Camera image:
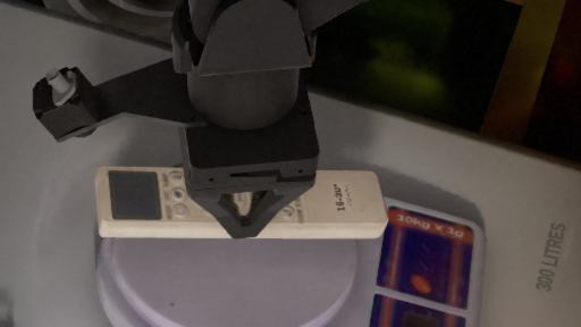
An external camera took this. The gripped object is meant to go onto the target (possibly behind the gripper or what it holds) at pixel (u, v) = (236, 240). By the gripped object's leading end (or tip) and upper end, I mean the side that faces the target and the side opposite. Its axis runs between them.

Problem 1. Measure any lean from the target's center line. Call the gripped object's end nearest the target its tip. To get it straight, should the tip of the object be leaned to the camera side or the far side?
Lean it 5° to the camera side.
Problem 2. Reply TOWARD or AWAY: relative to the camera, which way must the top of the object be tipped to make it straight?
AWAY
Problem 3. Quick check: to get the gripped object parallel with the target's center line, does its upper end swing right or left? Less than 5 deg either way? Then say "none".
Left
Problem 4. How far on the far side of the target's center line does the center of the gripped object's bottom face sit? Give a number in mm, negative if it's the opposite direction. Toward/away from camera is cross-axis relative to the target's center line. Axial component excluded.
-1.6
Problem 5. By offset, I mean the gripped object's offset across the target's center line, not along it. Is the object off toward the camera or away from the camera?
toward the camera
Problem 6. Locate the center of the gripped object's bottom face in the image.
(239, 213)
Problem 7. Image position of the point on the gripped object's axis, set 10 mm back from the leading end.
(242, 203)
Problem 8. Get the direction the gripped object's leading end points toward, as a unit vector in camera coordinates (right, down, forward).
[-0.22, 0.63, 0.75]
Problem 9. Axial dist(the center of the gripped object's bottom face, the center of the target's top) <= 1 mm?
No
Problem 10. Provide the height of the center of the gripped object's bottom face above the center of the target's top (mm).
25.3
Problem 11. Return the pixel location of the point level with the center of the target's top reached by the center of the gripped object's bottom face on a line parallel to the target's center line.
(236, 243)
